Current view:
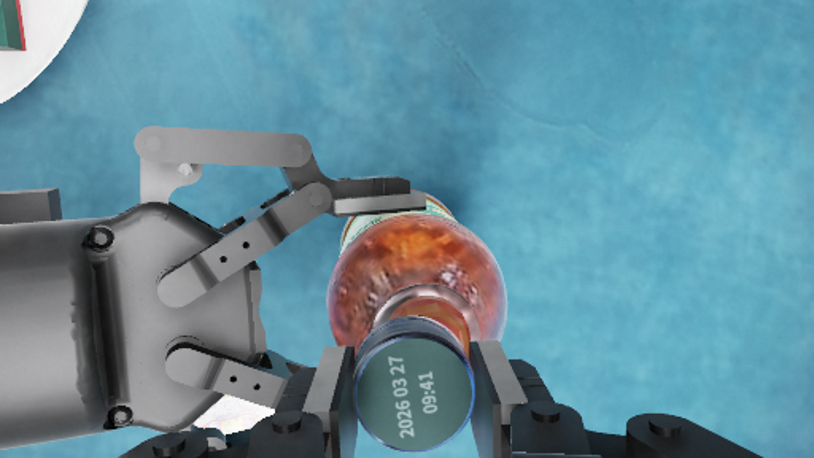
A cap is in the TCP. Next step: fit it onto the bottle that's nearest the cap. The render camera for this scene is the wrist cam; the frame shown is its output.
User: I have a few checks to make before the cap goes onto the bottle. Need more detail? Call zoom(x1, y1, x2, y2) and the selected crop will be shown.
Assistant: zoom(320, 238, 540, 458)
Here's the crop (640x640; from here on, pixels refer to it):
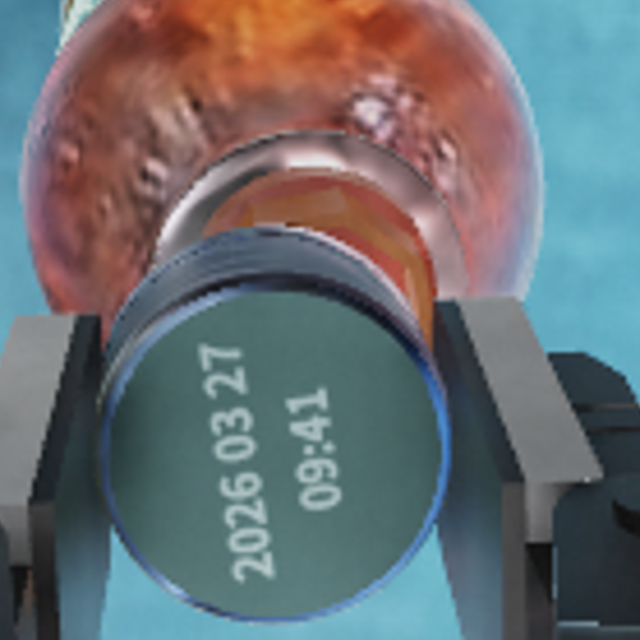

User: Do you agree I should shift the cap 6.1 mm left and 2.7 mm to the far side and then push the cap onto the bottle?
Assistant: No. That move goes the wrong way. Shift the cap 6.1 mm right and 2.7 mm to the far side. Then slide it straight on.

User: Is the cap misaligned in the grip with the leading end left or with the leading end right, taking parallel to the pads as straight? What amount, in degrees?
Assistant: 2 degrees left
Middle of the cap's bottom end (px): x=266, y=389
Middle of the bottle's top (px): x=322, y=328
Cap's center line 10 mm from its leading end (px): x=271, y=430
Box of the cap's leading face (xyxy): [99, 225, 431, 551]
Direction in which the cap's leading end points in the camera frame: [-0.04, -0.10, 0.99]
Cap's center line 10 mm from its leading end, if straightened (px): x=272, y=433
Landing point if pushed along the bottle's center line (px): x=255, y=314
